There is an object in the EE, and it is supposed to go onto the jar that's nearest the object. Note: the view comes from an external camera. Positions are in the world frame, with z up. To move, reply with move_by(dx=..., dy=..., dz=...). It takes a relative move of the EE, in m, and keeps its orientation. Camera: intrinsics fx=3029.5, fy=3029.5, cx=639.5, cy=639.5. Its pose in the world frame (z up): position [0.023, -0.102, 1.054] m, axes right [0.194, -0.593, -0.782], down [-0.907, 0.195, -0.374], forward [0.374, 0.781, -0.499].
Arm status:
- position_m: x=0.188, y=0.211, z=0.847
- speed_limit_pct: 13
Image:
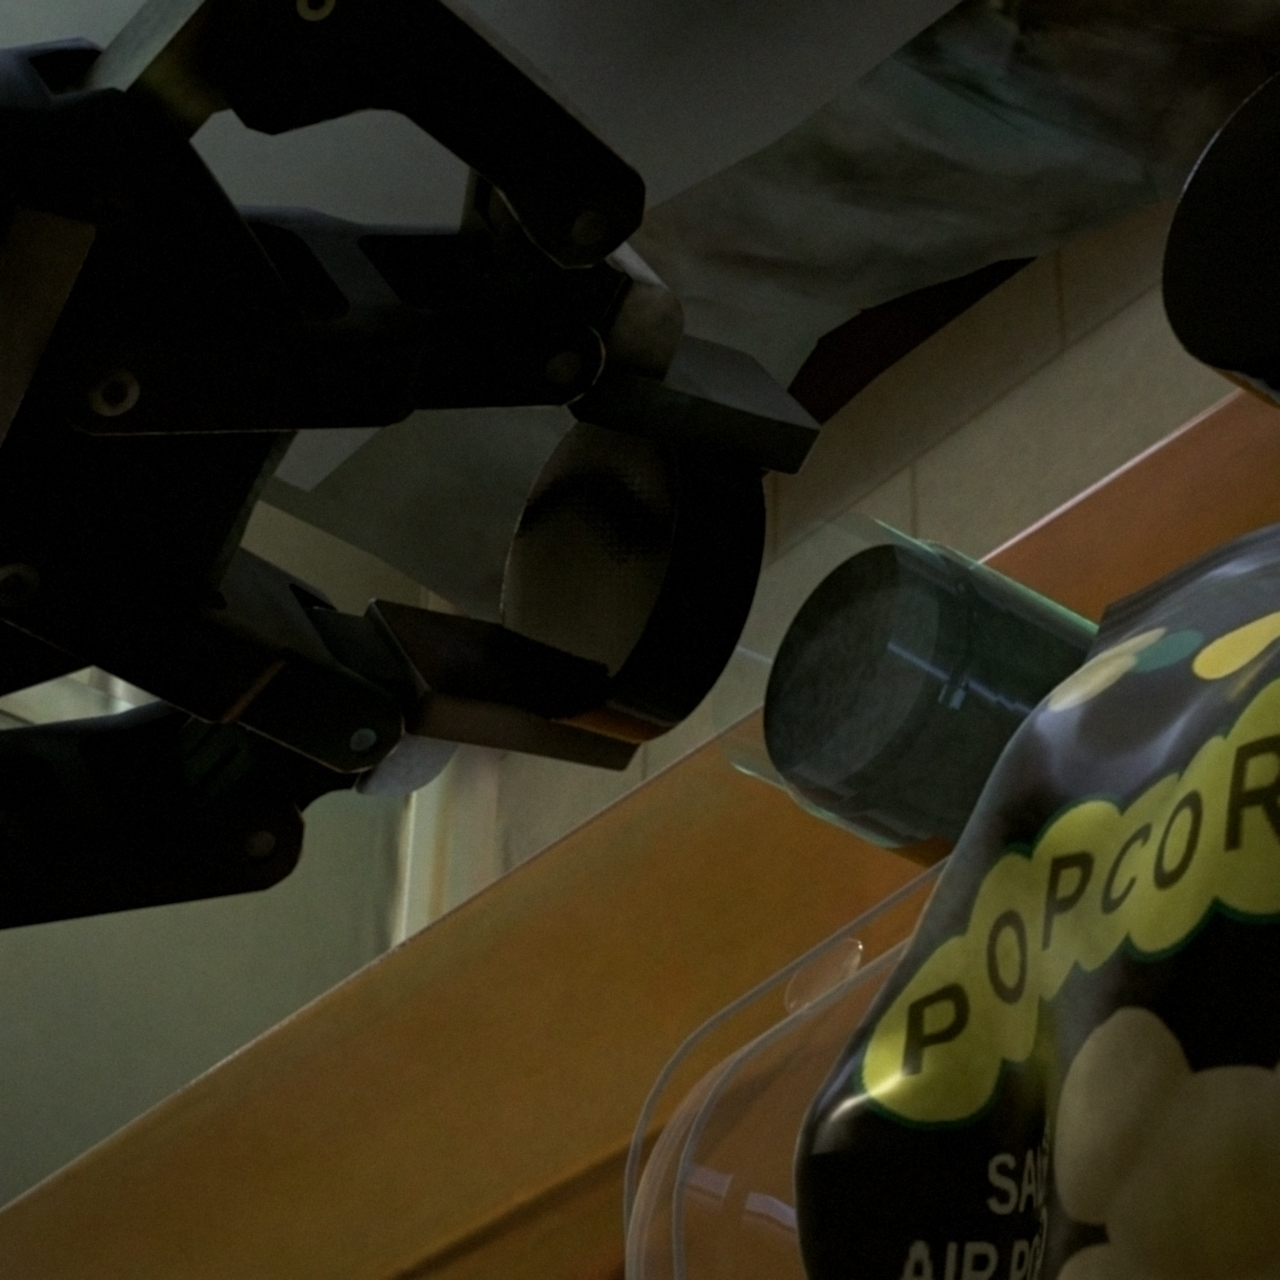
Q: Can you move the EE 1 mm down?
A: move_by(dx=0.000, dy=0.000, dz=-0.001)
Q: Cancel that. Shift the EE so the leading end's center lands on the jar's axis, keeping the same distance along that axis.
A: move_by(dx=0.002, dy=0.004, dz=0.000)
